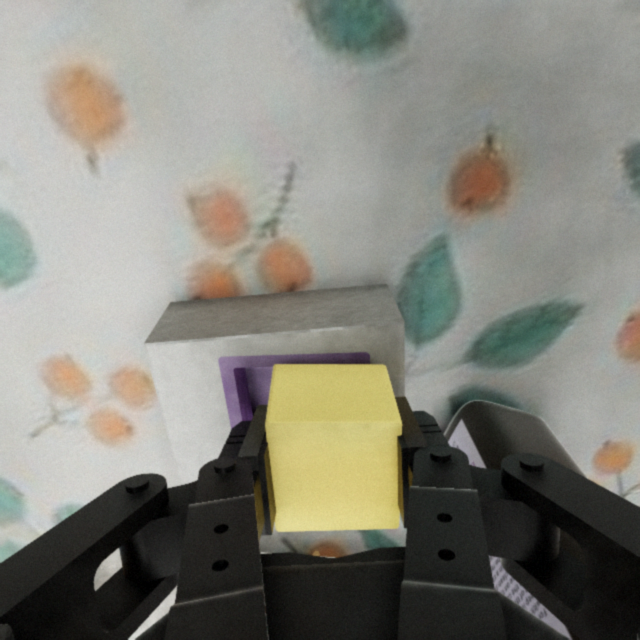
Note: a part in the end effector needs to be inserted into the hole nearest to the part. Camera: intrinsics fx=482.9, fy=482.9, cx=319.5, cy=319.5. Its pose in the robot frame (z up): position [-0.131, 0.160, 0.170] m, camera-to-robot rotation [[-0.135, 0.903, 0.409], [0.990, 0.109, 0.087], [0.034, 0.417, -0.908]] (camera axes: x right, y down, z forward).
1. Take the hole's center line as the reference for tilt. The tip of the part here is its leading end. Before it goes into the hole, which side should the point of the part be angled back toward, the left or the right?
It should be angled back toward the left.
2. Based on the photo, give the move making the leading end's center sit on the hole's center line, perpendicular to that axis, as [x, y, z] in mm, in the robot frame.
[5.2, -9.8, 0.0]
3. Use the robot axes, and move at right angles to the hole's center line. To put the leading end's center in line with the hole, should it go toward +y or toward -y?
-y
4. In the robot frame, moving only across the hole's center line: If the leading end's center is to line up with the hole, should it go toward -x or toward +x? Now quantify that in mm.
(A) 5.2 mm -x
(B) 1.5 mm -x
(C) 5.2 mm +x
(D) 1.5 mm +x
C
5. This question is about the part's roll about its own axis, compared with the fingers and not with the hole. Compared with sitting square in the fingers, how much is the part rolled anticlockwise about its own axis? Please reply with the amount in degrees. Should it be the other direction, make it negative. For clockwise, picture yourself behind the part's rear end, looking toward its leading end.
-1
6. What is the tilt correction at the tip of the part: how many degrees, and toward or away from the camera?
4° toward the camera
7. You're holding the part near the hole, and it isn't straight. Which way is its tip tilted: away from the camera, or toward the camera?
away
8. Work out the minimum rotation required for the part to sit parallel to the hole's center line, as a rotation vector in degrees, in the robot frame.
[-3, 4, 0]
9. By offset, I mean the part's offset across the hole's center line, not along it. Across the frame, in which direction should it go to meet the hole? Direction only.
left
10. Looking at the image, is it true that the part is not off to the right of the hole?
No
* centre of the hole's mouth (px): (301, 416)
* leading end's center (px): (332, 412)
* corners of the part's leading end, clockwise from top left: (272, 363), (386, 357), (387, 458), (283, 463)
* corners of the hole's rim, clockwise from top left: (233, 368), (357, 358), (362, 460), (250, 469)
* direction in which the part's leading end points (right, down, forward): [0.00, -0.35, 0.94]
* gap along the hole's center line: 3.3 mm
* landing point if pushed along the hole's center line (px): (331, 406)
